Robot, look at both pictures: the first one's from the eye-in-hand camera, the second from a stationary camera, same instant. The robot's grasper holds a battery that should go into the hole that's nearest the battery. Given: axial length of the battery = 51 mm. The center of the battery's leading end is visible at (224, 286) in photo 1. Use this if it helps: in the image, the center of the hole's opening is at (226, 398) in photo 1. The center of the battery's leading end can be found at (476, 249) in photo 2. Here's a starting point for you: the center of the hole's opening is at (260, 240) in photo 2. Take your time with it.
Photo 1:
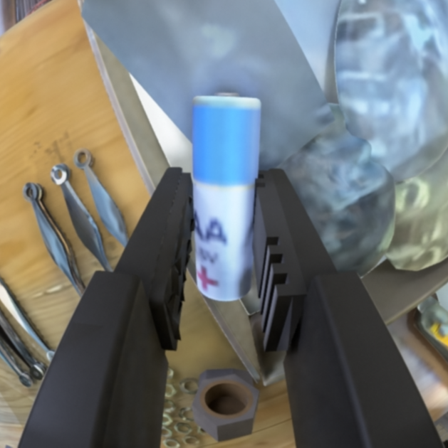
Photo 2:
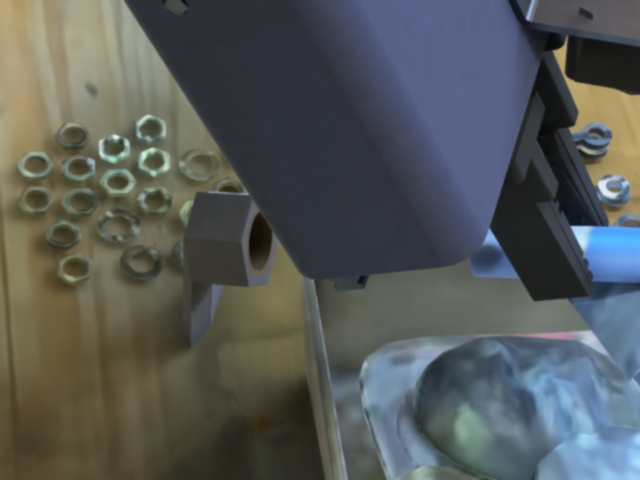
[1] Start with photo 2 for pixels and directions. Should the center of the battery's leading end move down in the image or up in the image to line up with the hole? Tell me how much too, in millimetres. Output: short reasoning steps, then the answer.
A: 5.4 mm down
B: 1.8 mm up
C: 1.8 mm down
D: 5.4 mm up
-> Leading end at (476, 249), hole at (260, 240)
Gap along the axis ≈ 63.0 mm
Pushed straight in, it lands at (259, 234)
Its miss has a component of 6.3 px up in the image
Scale that way ≈ 3.55 px/mm
Offset = 6.3 / 3.55 = 1.8 mm
So: C

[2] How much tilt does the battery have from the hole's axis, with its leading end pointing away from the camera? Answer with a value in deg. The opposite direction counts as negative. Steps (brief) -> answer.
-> Leading end at (476, 249)
30 mm back along its center line: (585, 254)
If it were straight, that would be at (586, 257)
The difference has a component of 1.0 px towards the camera
At about 0.75 px/mm, that's 1.0 / 0.75 = 1.3 mm
Its rear end leans asin(1.3 / 30) = 2° that way, so its leading end points away from the camera
So: 2

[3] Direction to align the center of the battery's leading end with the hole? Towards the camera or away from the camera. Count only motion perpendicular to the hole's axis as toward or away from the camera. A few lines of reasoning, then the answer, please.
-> Photo 2: leading end at (476, 249), hole at (260, 240)
Photo 1: leading end at (224, 286), hole at (226, 398)
Let g be the gap along the axis, d the offset away from photo 2's camera, and s the offset downward in photo 2
s ≈ -1.8 mm
In photo 2 it looks 58.1 mm out along the axis: 0.93 g + 0.37 d = 58.1
In photo 1 it looks -0.4 mm across the axis (right is positive): -0.67 d + 0.74 s = -0.4
Solving: g = 63.0 mm, d = -1.4 mm
So: away
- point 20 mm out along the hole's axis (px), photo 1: (226, 372)
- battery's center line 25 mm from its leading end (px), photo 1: (225, 204)
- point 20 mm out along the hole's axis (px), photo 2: (327, 245)
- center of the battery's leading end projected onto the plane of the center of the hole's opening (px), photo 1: (225, 402)
